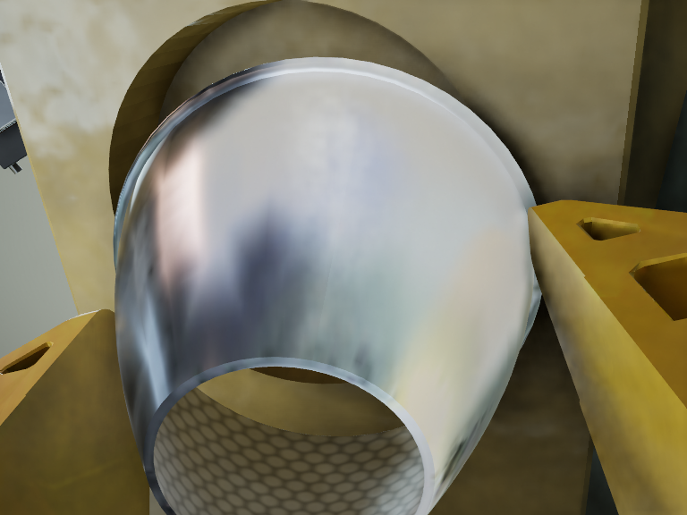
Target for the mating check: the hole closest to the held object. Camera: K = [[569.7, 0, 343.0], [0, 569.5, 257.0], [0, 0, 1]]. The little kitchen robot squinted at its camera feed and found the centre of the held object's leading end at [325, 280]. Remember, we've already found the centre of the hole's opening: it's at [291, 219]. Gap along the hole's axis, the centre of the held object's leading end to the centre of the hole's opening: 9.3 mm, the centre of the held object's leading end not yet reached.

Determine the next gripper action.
Tilt the held object's rear end 9° left, pivoting on its leading end. Shift the held object 8.9 mm left and 7.3 mm up in the image. Then guide it straight in.
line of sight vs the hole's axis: 28°
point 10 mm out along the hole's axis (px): [274, 240]
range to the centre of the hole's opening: 10.9 cm
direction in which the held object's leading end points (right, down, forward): [0.06, -0.43, 0.90]
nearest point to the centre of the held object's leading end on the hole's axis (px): [276, 238]
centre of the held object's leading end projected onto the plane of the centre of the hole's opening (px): [337, 258]
